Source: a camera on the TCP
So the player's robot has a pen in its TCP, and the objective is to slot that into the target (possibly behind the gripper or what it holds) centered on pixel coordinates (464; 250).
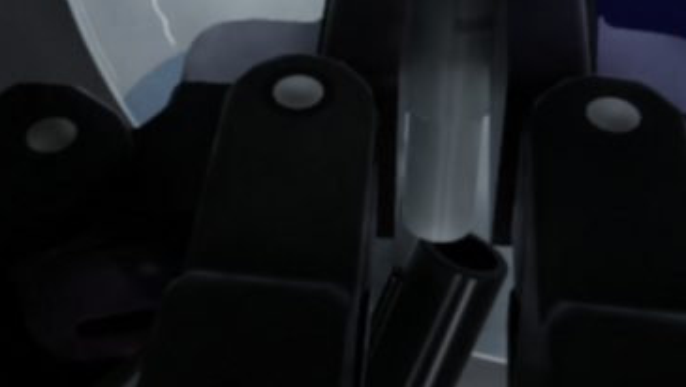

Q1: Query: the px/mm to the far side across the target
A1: 3.4
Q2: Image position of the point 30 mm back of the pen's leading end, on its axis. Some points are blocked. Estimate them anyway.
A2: (454, 5)
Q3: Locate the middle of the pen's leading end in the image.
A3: (437, 219)
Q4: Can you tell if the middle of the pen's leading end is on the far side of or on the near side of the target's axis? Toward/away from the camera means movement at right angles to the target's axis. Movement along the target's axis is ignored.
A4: Near side
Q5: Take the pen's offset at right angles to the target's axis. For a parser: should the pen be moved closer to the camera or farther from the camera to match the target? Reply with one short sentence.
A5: It should be moved farther from the camera.
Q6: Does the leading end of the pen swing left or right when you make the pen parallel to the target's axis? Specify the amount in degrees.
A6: Left, 15 degrees
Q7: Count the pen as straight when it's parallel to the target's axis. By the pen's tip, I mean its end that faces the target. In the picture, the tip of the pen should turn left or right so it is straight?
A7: left
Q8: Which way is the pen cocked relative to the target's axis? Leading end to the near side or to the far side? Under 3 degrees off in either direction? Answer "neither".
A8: Far side
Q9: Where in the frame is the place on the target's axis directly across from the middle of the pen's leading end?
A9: (480, 214)
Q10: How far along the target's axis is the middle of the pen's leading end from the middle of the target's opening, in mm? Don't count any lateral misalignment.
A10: 6 mm
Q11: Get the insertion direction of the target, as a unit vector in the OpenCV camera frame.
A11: [-0.31, 0.88, 0.36]
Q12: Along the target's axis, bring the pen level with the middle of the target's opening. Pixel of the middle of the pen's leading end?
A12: (421, 256)
